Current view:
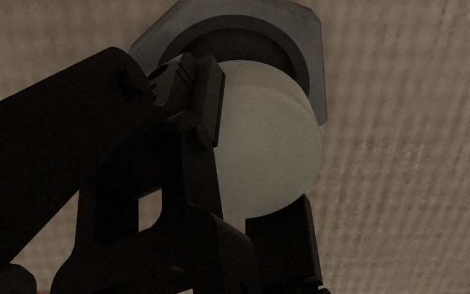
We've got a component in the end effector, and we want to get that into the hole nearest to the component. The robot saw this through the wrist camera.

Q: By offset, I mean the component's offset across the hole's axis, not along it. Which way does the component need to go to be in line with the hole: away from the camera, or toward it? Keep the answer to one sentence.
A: It needs to go away from the camera.

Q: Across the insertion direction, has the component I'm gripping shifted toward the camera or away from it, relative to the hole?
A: It has shifted toward the camera.

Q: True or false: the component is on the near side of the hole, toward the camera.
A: True
